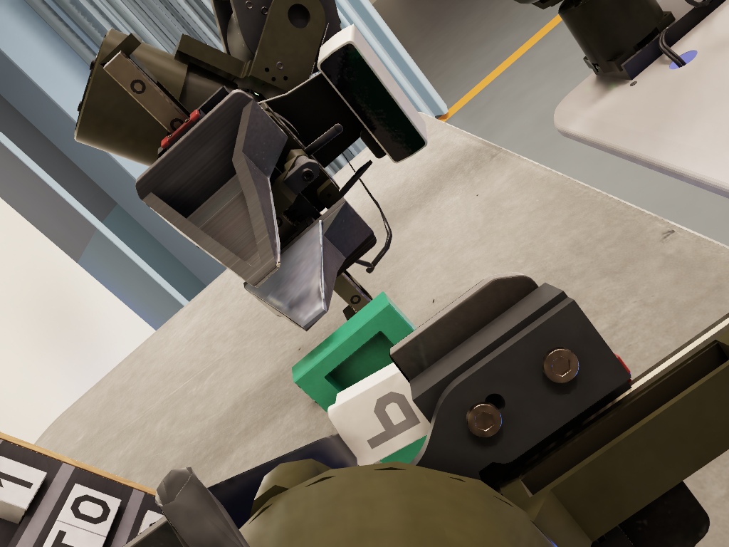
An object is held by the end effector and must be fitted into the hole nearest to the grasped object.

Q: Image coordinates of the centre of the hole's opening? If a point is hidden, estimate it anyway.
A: x=374, y=376
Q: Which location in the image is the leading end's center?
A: x=384, y=405
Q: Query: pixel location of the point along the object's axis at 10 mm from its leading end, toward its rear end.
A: x=385, y=417
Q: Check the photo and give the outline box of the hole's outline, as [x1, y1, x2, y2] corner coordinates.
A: [323, 330, 423, 419]
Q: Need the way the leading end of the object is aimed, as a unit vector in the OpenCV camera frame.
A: [0.01, -0.15, 0.99]
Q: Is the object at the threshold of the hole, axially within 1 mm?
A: no
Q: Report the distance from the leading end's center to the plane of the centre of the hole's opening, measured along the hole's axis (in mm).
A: 24.3 mm
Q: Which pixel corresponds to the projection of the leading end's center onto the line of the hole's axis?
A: x=387, y=414
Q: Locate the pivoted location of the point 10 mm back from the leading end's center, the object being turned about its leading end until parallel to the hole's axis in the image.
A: x=390, y=423
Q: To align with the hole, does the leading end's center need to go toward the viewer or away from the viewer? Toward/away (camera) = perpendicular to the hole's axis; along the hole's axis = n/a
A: away
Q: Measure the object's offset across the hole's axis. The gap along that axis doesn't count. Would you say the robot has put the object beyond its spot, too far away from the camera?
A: No
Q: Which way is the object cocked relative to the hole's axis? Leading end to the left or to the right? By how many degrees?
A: right, 5°
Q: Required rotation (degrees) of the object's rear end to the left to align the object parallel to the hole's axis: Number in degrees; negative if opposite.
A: -5
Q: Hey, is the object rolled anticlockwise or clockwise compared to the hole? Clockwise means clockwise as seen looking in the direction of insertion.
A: clockwise
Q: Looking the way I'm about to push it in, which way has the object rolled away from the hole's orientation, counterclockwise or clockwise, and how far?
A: Clockwise, 10°.
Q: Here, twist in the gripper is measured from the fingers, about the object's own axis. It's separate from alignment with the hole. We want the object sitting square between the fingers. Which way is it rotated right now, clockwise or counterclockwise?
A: Right now it's rotated clockwise, by 7°.
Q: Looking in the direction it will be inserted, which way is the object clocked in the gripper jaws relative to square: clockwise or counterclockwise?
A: Clockwise
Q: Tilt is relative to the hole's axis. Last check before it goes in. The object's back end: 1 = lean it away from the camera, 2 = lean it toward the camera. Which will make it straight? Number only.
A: 1
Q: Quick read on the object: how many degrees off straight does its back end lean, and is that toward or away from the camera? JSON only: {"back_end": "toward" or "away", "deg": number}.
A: {"back_end": "toward", "deg": 15}
